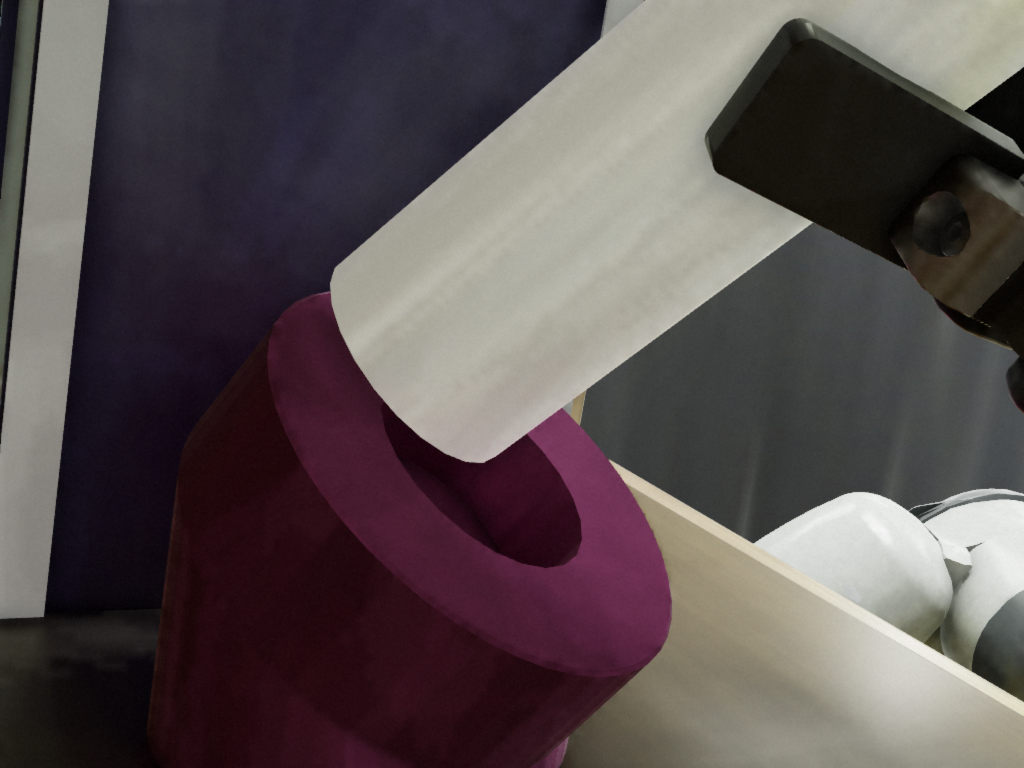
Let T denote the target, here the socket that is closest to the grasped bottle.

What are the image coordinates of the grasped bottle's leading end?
(418, 359)

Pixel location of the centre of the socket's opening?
(484, 466)

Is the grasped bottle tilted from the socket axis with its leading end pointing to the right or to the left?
Left

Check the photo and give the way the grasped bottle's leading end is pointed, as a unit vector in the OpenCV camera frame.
[-0.74, 0.56, 0.37]

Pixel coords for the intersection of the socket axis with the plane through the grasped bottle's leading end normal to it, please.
(507, 441)

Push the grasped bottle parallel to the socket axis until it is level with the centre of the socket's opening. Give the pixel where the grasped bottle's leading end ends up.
(396, 384)

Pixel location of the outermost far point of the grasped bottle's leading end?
(453, 326)

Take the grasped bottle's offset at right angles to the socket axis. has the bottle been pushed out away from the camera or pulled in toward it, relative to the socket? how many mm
pushed out away from the camera, 1.1 mm

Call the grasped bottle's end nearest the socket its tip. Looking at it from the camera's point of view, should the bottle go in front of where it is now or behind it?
front

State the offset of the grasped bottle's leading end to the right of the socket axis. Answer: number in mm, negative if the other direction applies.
-20.3

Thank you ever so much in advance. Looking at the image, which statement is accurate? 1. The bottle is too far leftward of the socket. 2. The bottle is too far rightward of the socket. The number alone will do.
1

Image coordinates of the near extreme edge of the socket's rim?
(446, 518)
